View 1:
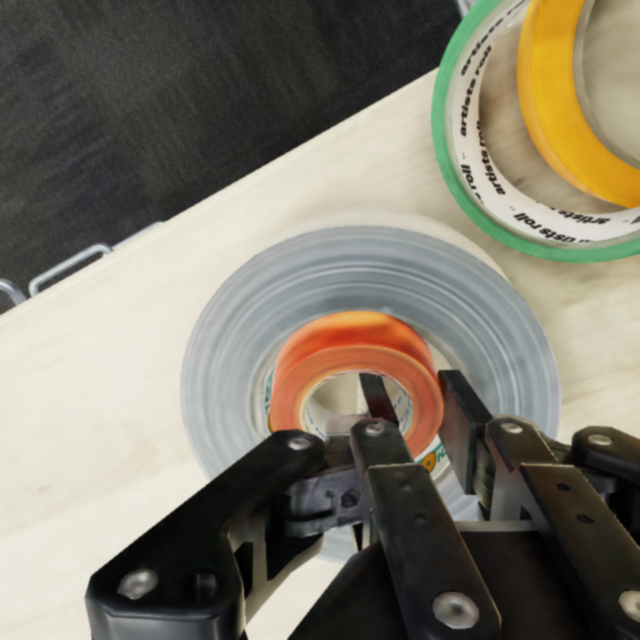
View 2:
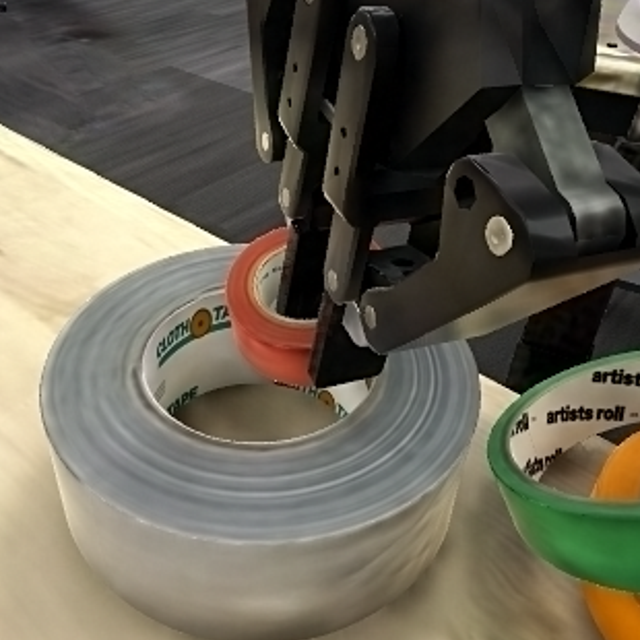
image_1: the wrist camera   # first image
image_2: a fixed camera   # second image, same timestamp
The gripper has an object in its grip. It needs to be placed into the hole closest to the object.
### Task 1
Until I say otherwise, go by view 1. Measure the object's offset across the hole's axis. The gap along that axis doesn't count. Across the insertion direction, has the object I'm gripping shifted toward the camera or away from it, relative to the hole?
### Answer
It has shifted toward the camera.
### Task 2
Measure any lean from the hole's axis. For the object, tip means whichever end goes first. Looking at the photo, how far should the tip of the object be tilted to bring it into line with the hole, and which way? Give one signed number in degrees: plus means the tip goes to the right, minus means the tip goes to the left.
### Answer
10°
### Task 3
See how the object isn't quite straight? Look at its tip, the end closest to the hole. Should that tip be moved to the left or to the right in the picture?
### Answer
Right
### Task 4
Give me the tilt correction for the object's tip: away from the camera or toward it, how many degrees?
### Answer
Away from the camera, 10°
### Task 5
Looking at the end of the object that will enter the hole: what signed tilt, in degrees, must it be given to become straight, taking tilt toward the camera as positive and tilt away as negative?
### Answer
-10°
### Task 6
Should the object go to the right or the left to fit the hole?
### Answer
It should go to the right.
